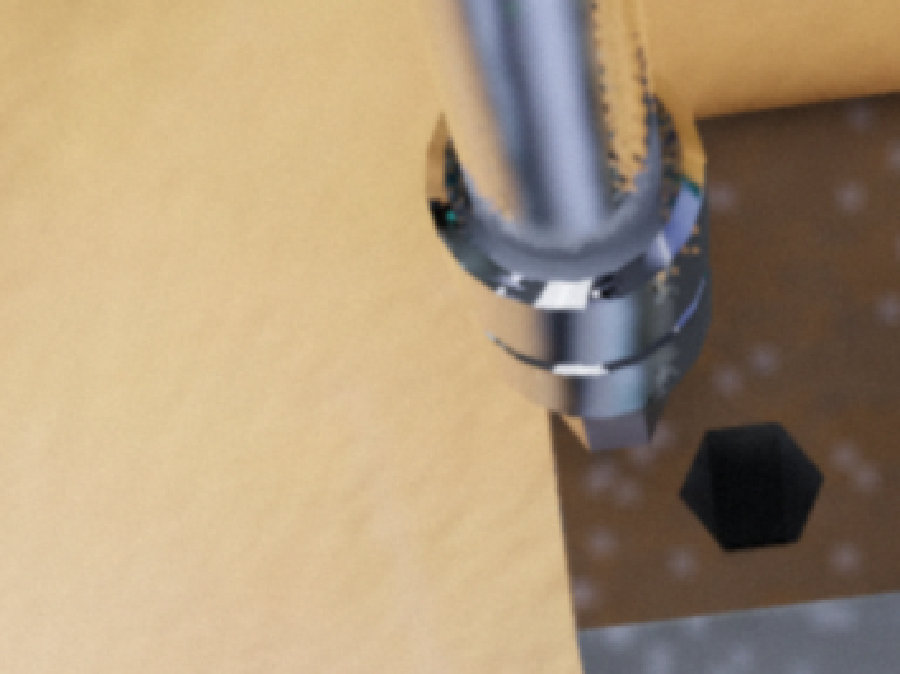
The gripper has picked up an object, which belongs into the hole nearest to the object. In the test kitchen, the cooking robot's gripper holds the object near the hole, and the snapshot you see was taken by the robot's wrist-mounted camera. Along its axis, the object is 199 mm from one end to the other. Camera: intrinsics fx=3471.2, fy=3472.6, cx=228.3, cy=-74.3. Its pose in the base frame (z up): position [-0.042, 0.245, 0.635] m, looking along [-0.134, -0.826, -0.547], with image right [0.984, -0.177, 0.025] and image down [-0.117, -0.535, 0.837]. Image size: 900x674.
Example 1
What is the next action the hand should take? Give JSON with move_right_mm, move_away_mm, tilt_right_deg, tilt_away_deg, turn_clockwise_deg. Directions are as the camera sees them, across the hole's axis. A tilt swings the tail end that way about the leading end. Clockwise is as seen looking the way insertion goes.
{"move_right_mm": 7.7, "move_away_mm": 0.8, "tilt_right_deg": 0, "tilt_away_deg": 12, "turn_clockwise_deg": 0}

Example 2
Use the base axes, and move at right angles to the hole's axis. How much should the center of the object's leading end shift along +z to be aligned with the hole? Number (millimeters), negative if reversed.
-1

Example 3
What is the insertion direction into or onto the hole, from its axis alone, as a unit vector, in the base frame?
[-0.02, -1.00, 0.00]

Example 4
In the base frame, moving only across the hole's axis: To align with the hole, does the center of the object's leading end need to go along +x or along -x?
+x

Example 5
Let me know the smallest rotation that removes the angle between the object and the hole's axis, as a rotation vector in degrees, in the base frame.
[-12, 0, 0]
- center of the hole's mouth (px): [751, 485]
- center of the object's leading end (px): [613, 400]
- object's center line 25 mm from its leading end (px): [589, 290]
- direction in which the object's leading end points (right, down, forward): [0.15, 0.36, 0.92]
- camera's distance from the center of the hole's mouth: 22.4 cm
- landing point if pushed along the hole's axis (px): [630, 510]
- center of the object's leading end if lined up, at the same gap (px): [742, 374]
